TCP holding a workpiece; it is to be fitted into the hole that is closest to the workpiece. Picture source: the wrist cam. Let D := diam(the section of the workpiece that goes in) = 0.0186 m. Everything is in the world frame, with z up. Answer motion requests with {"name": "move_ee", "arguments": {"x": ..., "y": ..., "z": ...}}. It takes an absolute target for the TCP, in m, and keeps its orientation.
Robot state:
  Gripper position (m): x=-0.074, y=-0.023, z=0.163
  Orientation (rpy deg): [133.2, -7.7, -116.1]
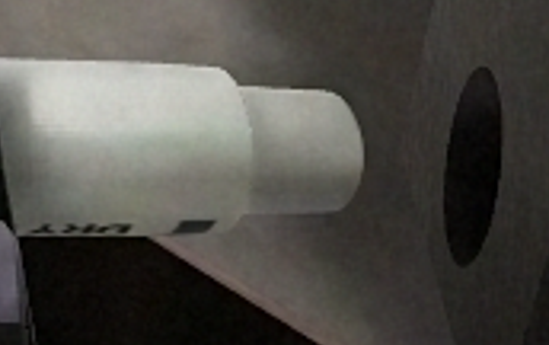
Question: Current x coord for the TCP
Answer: -0.074 m

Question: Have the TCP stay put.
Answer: {"name": "move_ee", "arguments": {"x": -0.074, "y": -0.023, "z": 0.163}}

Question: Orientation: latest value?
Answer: [133.2, -7.7, -116.1]
